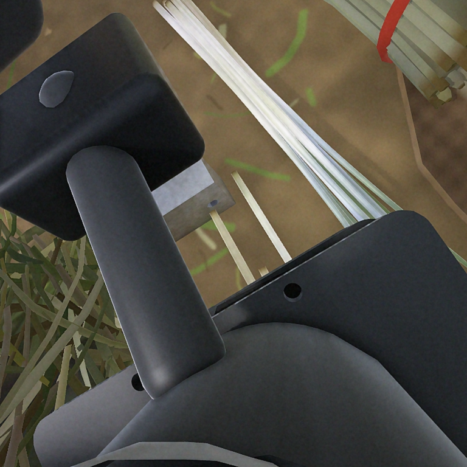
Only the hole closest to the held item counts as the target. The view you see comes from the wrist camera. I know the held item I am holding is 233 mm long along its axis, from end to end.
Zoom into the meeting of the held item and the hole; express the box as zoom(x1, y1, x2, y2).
zoom(170, 150, 270, 250)
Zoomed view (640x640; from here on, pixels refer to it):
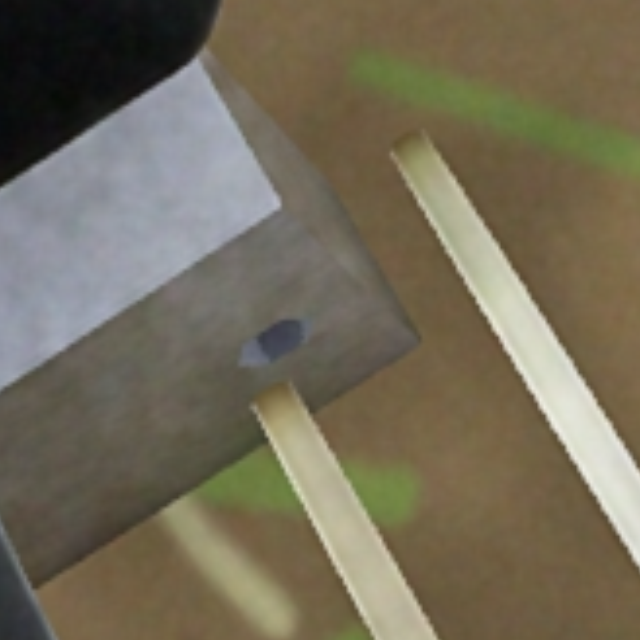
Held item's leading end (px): [270, 393]
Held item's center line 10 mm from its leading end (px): [323, 485]
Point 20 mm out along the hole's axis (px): [383, 531]
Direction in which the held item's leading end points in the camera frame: [-0.49, -0.84, 0.24]
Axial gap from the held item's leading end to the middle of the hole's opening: 2.3 mm
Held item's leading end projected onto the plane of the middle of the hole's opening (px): [258, 372]
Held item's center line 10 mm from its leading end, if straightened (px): [322, 485]
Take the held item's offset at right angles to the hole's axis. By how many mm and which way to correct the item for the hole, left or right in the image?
2.7 mm right
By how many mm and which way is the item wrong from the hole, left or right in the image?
2.7 mm left
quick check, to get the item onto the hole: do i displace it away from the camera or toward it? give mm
toward the camera, 4.4 mm
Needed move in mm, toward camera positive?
4.4 mm
